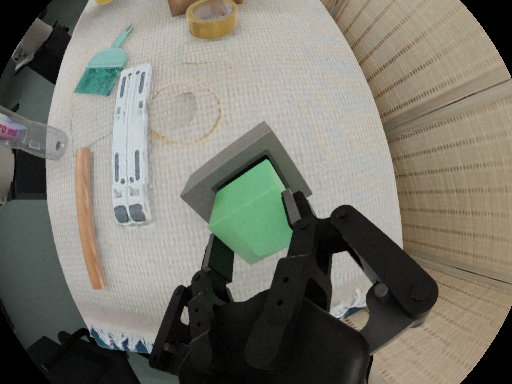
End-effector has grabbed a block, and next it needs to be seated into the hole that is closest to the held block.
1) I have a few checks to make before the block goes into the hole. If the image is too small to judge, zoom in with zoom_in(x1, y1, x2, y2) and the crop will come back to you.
zoom_in(190, 130, 310, 250)
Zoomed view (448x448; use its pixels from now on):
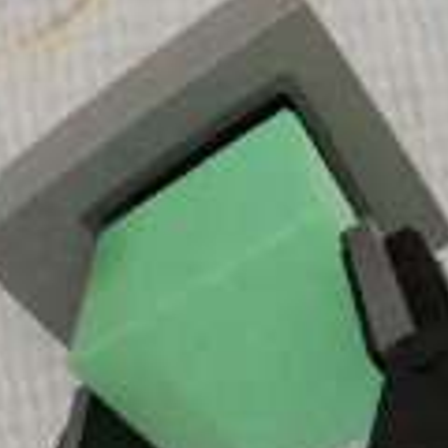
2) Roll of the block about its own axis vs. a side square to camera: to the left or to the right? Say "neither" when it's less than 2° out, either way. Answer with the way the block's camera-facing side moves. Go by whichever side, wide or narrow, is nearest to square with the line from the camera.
left
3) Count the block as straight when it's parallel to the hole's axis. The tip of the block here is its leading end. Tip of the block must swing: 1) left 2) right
1
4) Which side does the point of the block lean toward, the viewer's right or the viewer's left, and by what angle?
The viewer's right, 3°
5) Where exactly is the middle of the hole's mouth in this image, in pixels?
(247, 232)
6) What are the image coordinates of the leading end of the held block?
(251, 248)
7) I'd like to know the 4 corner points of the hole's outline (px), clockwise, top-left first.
(94, 220), (281, 90), (390, 244), (218, 349)
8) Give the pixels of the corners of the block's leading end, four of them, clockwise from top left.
(95, 233), (286, 104), (399, 263), (221, 365)
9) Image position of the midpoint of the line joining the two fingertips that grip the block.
(243, 347)
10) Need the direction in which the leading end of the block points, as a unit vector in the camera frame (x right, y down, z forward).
[-0.03, -0.50, 0.87]
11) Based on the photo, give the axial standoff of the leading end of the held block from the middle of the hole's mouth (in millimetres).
9
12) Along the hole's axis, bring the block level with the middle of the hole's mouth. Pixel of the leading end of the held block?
(248, 231)
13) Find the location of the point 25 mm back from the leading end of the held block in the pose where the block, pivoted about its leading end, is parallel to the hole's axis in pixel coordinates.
(261, 307)
